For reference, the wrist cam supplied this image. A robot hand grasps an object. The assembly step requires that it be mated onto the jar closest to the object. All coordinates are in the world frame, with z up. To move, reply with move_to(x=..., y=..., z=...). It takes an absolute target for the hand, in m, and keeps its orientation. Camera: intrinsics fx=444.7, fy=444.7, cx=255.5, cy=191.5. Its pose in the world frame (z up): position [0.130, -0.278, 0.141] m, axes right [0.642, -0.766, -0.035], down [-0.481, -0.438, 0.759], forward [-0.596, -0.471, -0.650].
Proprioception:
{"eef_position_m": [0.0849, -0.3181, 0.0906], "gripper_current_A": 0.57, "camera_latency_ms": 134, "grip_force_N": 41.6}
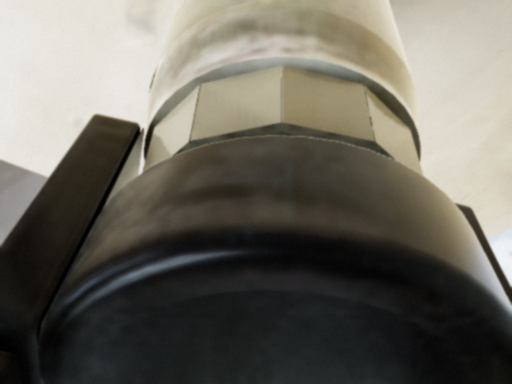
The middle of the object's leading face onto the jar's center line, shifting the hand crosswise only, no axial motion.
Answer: move_to(x=0.0834, y=-0.3196, z=0.0906)
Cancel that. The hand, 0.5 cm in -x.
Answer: move_to(x=0.0799, y=-0.3181, z=0.0906)
